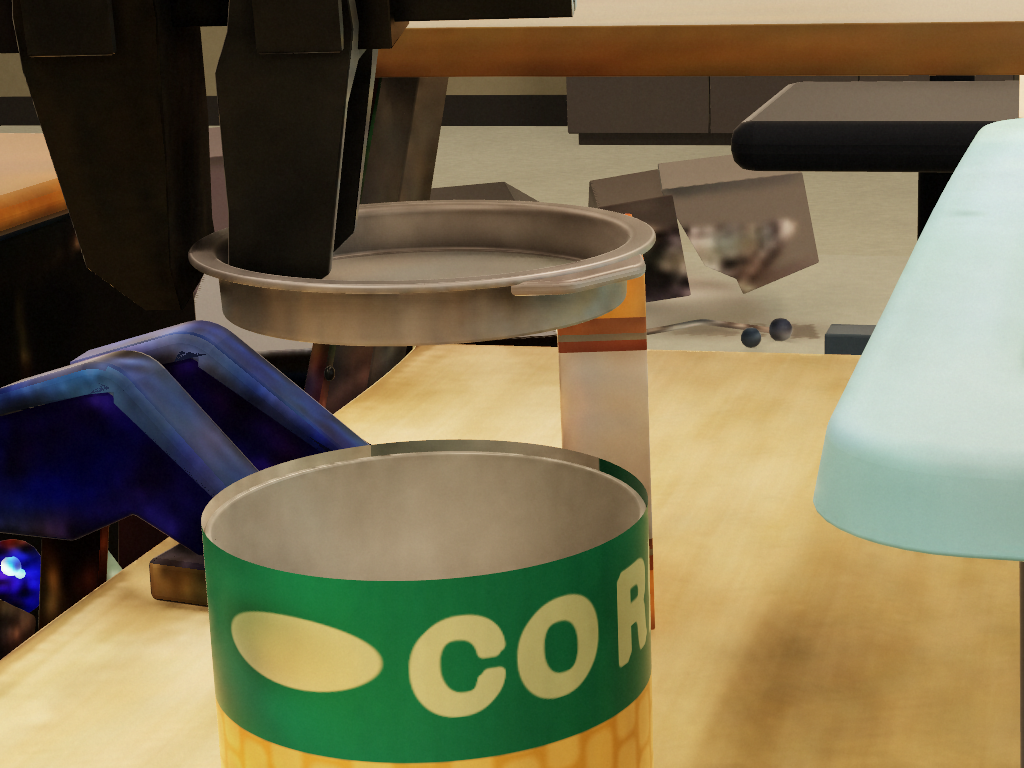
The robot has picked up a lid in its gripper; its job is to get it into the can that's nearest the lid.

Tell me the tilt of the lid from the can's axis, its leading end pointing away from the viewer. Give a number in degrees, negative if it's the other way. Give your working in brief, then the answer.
Leading end at (424, 299)
10 mm back along its center line: (421, 229)
If it were straight, that would be at (420, 229)
The difference has a component of 0.1 px away from the viewer
At about 1.31 px/mm, that's 0.1 / 1.31 = 0.1 mm
Its back end leans asin(0.1 / 10) = 1° that way, so its leading end points toward the viewer
Answer: -1
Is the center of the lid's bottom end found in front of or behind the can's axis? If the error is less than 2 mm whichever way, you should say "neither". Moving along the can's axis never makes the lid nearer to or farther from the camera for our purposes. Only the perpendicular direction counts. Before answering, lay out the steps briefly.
Leading end at (424, 299), can at (426, 515)
Gap along the axis ≈ 33.3 mm
Pushed straight in, it lands at (435, 525)
Its miss has a component of 10.4 px toward the viewer
Scale that way ≈ 2.19 px/mm
Offset = 10.4 / 2.19 = 4.7 mm
Answer: in front
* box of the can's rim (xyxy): [212, 453, 639, 591]
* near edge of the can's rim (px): (429, 590)
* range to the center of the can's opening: 30.2 cm
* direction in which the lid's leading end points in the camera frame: [0.03, 0.97, 0.25]
